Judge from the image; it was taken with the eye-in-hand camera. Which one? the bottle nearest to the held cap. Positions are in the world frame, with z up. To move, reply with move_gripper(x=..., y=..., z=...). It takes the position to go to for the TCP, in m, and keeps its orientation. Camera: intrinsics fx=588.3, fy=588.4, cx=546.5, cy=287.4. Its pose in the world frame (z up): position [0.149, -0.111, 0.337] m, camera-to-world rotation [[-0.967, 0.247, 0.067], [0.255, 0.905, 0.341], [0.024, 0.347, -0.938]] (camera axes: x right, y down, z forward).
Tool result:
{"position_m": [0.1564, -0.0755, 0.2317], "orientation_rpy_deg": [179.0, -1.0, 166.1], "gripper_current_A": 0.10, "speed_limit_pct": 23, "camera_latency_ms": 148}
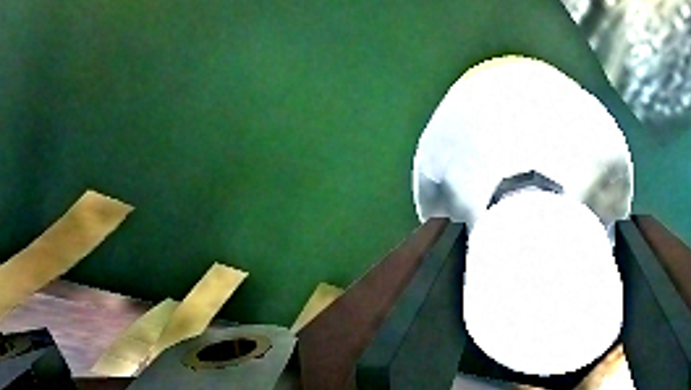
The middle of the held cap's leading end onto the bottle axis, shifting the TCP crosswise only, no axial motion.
move_gripper(x=0.1593, y=-0.0734, z=0.2317)
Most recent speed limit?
23%
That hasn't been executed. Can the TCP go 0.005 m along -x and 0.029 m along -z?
move_gripper(x=0.1514, y=-0.0755, z=0.2027)
